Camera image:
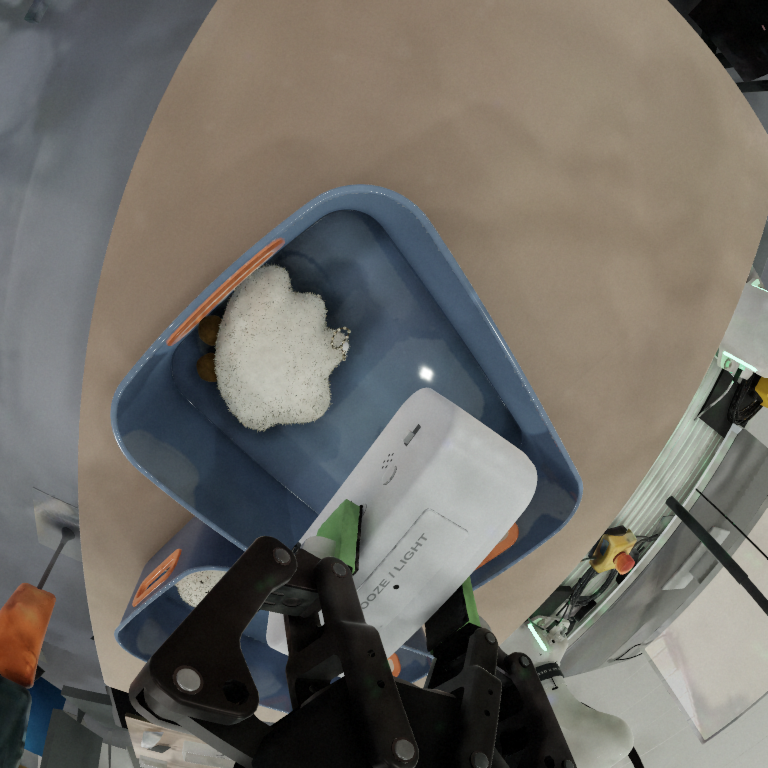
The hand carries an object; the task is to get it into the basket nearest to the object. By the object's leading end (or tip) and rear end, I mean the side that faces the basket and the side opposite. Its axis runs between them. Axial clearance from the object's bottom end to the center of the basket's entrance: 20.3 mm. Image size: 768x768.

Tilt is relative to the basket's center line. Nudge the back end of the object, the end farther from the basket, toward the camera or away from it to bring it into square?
Away from it

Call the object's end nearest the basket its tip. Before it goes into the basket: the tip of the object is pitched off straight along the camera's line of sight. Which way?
Away from the lens

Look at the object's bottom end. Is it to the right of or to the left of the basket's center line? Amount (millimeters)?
Left, 8.4 mm

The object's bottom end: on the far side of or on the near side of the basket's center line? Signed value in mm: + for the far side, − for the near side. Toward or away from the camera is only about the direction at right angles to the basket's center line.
0.8
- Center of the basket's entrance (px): x=383, y=479
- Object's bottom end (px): x=375, y=507
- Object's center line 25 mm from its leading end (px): x=382, y=530
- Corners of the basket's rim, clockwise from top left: x=93, y=418, x=375, y=156, x=588, y=501, x=388, y=630
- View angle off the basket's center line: 39°
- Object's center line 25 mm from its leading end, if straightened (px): x=384, y=539
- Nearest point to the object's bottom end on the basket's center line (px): x=390, y=501
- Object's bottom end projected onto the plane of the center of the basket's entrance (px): x=369, y=484
